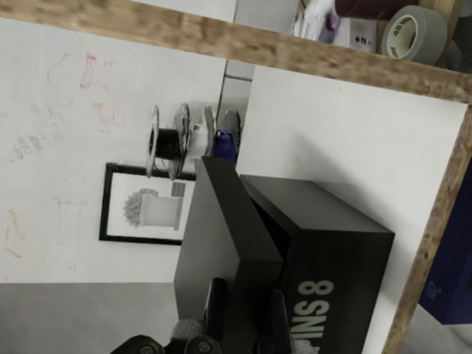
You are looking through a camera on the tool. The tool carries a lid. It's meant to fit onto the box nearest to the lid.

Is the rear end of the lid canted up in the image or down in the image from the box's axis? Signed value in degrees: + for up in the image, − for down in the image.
1

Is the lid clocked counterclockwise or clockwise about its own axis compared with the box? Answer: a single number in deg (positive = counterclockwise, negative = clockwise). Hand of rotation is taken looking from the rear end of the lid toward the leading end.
-12

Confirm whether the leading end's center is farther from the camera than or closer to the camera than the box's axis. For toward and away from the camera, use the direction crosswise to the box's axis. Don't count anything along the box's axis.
closer

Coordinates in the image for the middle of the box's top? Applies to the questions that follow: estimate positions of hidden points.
(250, 270)

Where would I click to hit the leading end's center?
(229, 274)

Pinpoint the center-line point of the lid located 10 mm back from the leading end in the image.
(212, 274)

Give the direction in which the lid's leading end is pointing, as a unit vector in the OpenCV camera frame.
[0.94, 0.10, 0.32]

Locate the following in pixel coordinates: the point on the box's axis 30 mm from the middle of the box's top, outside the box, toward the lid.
(204, 270)

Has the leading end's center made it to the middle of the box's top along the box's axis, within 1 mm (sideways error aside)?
no

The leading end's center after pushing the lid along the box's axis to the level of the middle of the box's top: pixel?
(263, 274)
